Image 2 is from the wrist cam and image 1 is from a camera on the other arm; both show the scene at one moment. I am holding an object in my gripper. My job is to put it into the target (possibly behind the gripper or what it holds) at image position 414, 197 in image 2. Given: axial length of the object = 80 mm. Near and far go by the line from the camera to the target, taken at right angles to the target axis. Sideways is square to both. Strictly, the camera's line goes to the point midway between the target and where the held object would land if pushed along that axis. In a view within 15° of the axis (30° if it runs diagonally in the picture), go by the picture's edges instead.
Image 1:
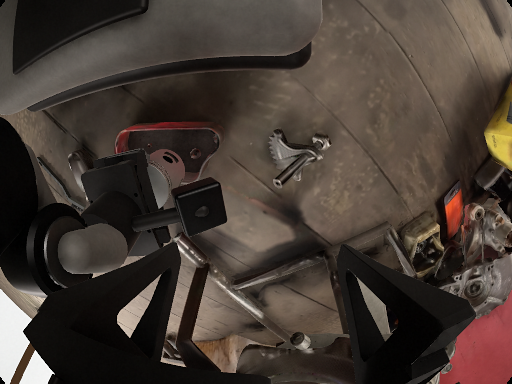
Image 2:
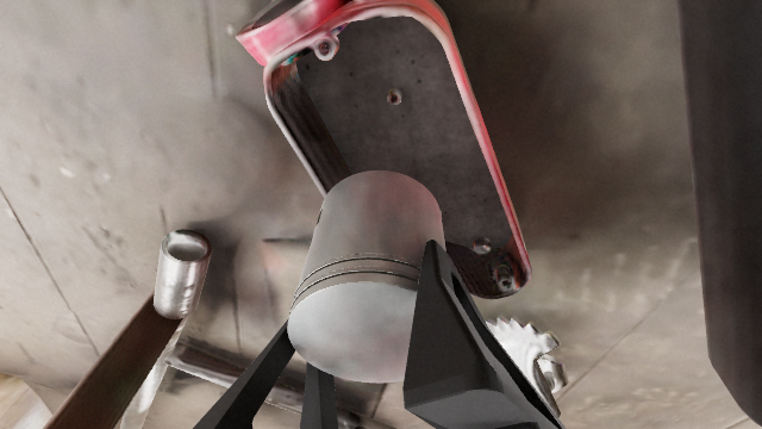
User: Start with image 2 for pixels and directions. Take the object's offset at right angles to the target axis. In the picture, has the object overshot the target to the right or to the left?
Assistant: It has overshot to the left.
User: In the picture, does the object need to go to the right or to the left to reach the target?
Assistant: It needs to go to the right.
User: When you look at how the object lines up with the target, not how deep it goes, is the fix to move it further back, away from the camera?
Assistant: No
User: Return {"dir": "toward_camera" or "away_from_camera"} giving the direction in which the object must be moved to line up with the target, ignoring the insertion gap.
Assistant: {"dir": "toward_camera"}
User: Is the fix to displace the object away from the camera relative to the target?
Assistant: No
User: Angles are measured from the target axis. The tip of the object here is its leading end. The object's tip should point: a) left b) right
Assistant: b
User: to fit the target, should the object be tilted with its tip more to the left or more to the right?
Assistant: right
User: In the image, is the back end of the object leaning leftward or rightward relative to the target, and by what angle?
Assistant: Rightward, 3°
